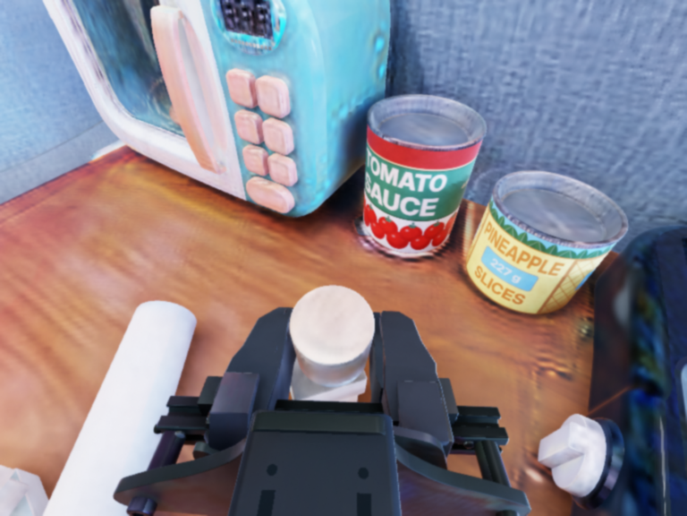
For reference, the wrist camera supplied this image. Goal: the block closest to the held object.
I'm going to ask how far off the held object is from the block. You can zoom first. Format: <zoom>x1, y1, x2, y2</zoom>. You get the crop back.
<zoom>240, 280, 420, 460</zoom>
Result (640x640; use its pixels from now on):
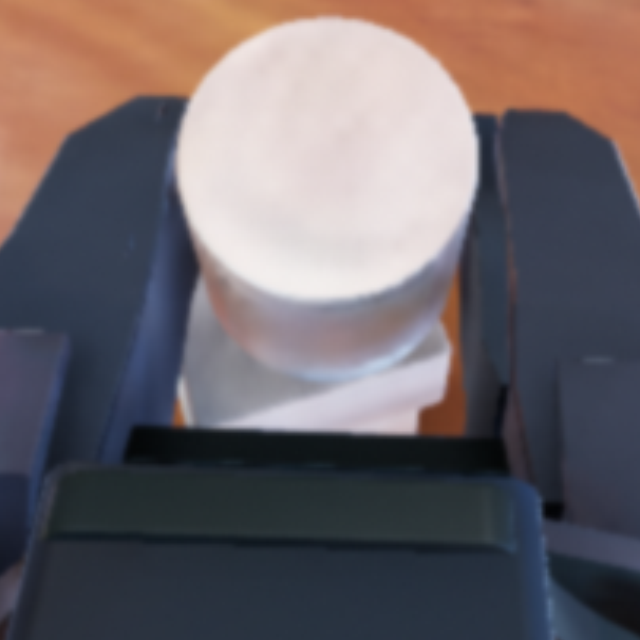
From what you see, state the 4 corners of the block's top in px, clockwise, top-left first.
[142, 209], [375, 145], [455, 352], [195, 436]
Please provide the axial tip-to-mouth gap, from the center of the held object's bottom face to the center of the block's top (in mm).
7 mm
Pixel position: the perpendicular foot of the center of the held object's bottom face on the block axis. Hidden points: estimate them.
[291, 249]
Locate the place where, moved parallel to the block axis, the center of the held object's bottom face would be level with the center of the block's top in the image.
[329, 280]
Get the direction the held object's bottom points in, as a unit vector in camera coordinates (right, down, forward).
[-0.02, 0.56, 0.83]
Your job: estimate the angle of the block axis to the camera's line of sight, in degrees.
27°
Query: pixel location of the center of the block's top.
[293, 278]
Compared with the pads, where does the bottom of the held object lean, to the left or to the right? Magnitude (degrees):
0°
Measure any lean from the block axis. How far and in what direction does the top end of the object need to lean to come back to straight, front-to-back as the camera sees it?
9° away from the camera
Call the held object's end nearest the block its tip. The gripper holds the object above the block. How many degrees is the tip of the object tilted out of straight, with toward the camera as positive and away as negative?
-9°
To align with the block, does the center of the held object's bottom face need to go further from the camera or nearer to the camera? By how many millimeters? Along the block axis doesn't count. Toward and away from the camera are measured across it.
0 mm
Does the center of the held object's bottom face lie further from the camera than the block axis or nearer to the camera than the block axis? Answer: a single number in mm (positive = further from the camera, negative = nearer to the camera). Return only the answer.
0
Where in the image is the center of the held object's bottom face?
[329, 251]
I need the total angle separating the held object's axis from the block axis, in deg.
9°
